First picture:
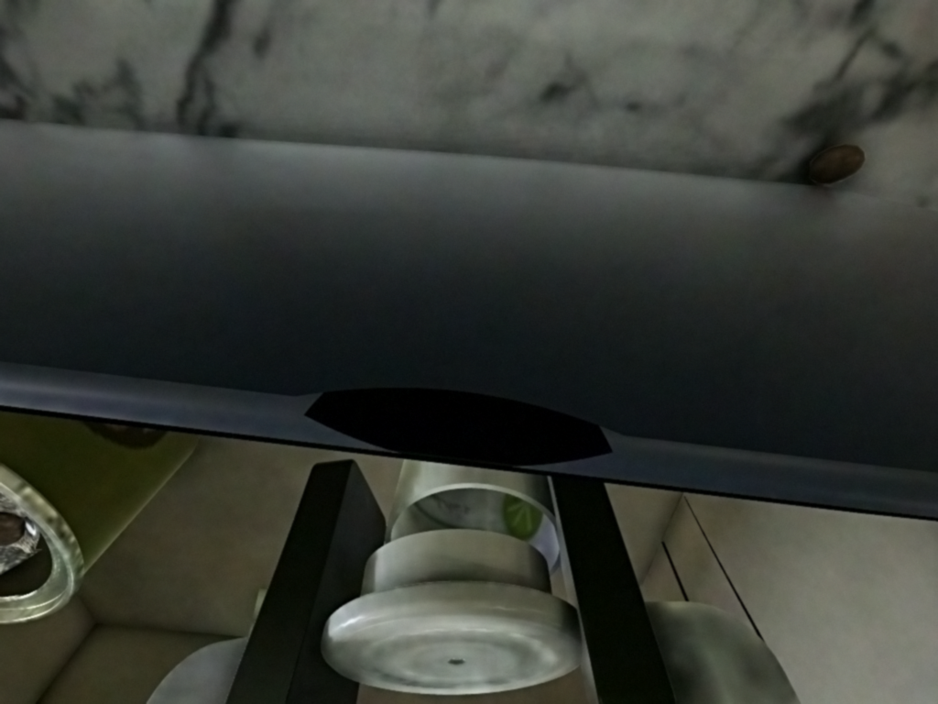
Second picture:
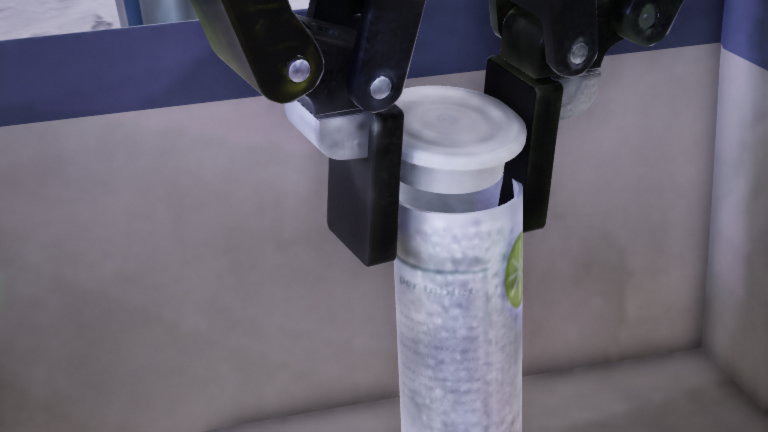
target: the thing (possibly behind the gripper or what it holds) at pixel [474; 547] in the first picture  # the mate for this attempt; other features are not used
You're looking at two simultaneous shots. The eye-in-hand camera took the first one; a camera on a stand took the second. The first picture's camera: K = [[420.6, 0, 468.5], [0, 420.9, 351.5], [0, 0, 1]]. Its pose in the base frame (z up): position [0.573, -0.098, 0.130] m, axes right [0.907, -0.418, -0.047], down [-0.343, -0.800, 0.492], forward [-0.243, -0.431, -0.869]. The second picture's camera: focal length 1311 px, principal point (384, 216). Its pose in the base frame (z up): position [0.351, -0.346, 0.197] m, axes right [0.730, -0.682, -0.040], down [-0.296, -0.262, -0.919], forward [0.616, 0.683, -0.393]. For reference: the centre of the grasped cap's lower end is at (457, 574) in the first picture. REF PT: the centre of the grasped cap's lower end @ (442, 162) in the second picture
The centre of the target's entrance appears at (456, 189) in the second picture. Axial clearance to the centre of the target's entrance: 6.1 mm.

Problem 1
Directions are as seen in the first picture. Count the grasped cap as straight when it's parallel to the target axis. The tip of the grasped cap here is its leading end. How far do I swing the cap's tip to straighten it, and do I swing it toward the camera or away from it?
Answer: 10°, away from the camera
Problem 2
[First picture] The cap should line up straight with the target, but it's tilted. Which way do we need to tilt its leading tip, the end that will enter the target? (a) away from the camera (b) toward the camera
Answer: a
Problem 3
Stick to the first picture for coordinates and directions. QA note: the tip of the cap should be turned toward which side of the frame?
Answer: Right
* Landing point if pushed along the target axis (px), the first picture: (459, 539)
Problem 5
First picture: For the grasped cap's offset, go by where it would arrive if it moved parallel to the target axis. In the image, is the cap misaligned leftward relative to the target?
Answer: Yes
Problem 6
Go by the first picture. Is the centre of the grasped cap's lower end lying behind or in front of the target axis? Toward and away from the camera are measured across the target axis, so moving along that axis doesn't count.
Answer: In front
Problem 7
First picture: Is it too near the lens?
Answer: Yes
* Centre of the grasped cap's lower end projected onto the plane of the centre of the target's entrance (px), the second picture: (443, 187)
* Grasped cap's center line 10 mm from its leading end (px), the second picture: (447, 123)
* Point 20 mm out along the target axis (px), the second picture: (454, 104)
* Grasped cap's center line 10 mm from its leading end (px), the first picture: (456, 653)
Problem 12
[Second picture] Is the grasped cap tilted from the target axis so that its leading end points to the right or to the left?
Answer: Left
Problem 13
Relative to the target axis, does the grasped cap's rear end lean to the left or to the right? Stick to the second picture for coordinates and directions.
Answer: Right
